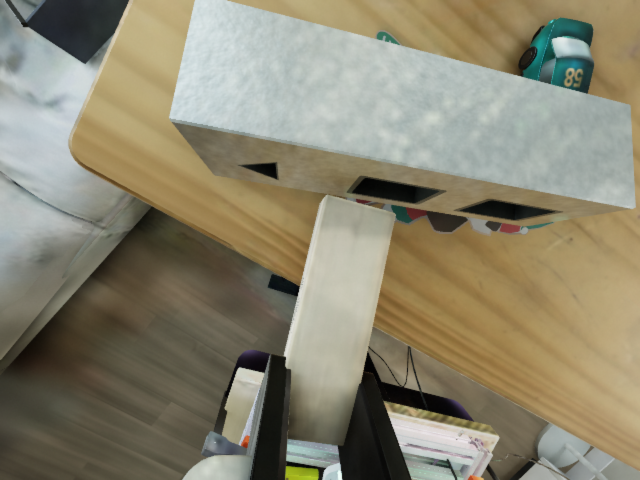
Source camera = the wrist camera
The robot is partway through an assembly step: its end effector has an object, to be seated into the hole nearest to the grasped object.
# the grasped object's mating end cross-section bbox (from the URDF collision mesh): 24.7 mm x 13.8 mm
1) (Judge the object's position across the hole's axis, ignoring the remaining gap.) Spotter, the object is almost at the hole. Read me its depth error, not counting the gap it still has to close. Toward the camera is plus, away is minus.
+3.7 mm
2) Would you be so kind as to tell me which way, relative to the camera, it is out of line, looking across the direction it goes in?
Toward the camera
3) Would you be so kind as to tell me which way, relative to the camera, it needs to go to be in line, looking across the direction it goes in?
Away from the camera
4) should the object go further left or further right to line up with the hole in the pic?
further right
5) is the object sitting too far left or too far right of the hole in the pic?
too far left
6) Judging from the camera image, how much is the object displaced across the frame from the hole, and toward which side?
12.3 mm toward the left
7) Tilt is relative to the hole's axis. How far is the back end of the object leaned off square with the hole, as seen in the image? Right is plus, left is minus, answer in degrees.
-7°
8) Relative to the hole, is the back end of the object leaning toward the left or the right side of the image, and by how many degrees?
Toward the left side, 7 degrees
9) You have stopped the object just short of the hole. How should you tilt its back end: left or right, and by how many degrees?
Right, 7°
